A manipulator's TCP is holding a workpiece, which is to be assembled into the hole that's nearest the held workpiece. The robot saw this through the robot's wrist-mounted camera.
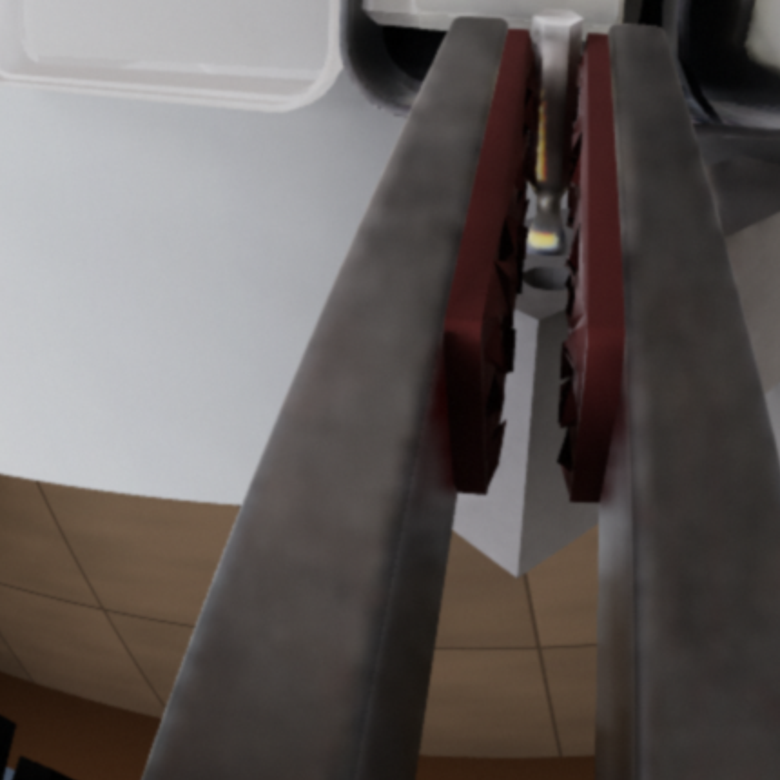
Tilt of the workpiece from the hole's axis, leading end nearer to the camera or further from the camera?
further
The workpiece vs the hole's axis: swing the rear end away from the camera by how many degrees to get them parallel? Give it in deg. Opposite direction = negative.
17
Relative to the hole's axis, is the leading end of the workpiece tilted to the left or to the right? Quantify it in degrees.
right, 1°
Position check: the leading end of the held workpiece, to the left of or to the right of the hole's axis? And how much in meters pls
left, 0.0006 m
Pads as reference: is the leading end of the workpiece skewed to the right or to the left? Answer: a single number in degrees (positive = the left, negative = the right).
0
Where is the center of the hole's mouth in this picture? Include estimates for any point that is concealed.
(549,278)
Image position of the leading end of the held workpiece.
(546,253)
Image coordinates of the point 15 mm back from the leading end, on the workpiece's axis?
(552,133)
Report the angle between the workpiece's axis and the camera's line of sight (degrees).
51°
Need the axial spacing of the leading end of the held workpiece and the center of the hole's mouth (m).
0.0031 m
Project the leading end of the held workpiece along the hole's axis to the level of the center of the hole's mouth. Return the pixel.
(544,279)
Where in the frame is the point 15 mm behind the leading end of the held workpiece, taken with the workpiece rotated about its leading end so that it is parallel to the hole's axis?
(556,118)
